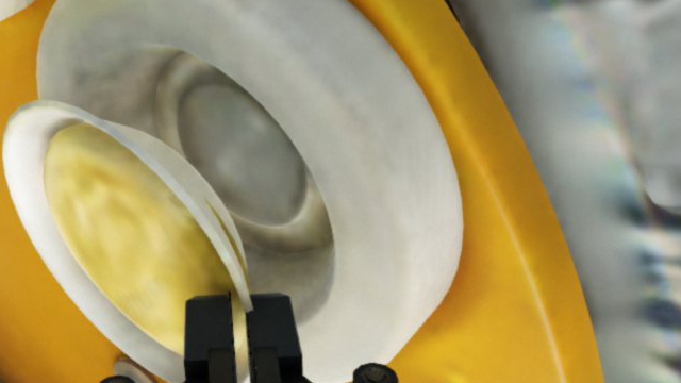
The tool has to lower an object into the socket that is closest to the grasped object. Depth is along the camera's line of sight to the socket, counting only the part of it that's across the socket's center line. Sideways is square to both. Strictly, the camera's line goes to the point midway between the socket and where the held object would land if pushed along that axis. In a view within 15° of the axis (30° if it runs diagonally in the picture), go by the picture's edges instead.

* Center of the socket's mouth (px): (196, 193)
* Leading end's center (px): (164, 216)
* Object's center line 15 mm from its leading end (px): (116, 256)
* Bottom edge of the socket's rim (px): (298, 326)
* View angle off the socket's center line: 56°
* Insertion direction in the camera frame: [0.69, -0.46, 0.56]
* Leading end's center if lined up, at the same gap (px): (183, 203)
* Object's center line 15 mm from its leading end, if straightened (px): (115, 253)
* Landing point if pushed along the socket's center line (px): (177, 206)
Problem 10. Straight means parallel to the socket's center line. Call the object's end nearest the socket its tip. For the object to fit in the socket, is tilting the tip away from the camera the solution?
Yes
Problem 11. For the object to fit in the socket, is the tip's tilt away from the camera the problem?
No
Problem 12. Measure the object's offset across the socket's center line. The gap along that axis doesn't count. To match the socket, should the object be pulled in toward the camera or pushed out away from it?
Pulled in
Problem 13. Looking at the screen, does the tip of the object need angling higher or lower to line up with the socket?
Lower
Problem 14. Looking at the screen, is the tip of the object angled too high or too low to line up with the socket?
Too high
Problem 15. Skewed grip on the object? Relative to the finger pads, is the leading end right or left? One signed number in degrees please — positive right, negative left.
43
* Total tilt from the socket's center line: 3°
